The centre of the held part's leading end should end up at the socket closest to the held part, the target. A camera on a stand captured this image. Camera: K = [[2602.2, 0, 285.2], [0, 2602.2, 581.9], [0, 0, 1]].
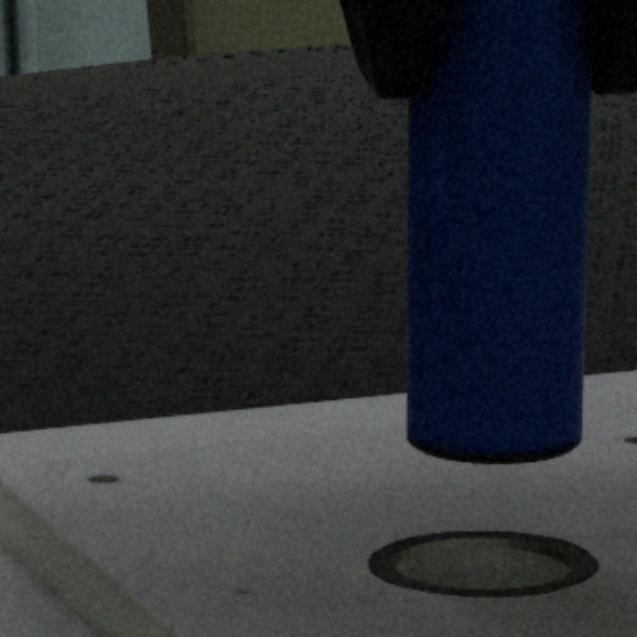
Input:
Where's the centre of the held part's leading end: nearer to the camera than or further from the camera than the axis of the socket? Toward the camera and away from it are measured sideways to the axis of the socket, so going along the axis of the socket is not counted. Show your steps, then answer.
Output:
Leading end at [493, 442], socket at [482, 563]
Gap along the axis ≈ 12.6 mm
Pushed straight in, it lands at [491, 572]
Its miss has a component of 9.1 px nearer to the camera
Scale that way ≈ 3.04 px/mm
Offset = 9.1 / 3.04 = 3.0 mm
=> nearer
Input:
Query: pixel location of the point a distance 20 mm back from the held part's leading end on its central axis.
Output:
[497, 228]
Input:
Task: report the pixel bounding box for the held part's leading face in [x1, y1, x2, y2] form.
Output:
[407, 421, 581, 465]
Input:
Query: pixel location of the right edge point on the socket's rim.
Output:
[573, 564]
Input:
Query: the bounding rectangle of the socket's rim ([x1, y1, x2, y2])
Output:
[392, 538, 572, 589]
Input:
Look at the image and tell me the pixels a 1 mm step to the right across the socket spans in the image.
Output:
10.5
